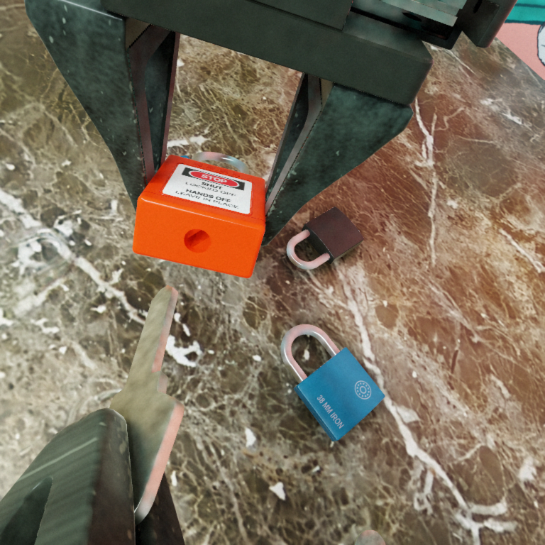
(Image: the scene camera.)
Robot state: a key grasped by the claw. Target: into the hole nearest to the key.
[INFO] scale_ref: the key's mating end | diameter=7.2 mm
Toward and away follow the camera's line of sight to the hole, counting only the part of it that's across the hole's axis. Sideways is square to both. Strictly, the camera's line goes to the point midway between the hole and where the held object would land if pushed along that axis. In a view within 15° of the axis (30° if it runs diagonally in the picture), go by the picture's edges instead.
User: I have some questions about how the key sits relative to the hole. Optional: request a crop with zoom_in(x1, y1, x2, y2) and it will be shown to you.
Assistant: zoom_in(80, 170, 300, 390)
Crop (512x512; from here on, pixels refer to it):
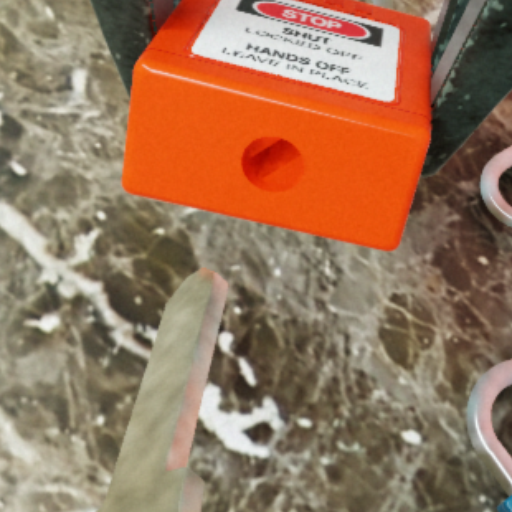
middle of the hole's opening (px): [273, 164]
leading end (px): [202, 277]
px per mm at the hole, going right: 7.6
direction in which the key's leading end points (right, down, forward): [-0.04, -0.59, 0.81]
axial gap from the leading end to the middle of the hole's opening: 28.3 mm
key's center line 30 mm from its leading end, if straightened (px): [125, 487]
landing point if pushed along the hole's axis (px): [245, 157]
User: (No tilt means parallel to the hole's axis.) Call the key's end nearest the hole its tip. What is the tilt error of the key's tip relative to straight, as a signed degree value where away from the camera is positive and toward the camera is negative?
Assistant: -4°
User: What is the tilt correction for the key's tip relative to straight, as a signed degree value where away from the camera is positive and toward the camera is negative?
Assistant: +4°
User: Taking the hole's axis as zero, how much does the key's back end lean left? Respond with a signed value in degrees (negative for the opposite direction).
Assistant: -3
